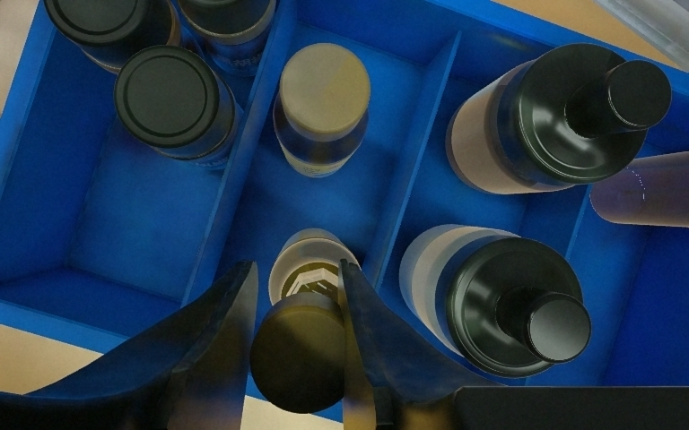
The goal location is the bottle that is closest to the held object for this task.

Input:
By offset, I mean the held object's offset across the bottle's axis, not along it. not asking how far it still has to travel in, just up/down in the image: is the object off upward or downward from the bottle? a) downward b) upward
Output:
a

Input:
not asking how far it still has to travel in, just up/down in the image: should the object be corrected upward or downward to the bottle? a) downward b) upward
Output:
b

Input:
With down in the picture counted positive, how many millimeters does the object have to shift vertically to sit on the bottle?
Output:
-7 mm

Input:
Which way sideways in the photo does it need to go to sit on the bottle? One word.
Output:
right

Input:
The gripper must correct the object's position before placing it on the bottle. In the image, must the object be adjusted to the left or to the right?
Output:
To the right
